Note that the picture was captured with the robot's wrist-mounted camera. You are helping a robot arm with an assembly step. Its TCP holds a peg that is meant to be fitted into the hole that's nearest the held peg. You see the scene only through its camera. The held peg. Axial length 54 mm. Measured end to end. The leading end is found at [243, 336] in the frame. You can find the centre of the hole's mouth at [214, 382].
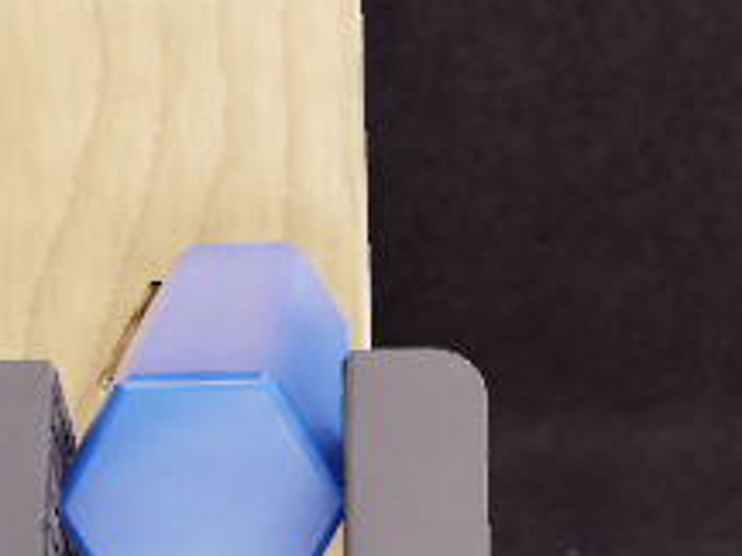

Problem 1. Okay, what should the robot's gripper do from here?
Swing the peg's back end 6.2 deg up in the image, pivoting on its leading end. Shift the peg 2 mm left and 4 mm down in the image. Then push it straight in.
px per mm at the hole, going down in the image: 12.7
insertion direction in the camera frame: [0.05, -0.06, 1.00]
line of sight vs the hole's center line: 6.7 deg
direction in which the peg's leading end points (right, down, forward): [0.03, -0.16, 0.99]

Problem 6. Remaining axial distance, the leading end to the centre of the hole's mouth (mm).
Hard to tell from nearly end-on: probably 0 to 7 mm. A look from the side would help.
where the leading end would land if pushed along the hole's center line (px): [245, 334]
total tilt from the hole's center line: 6.4 deg
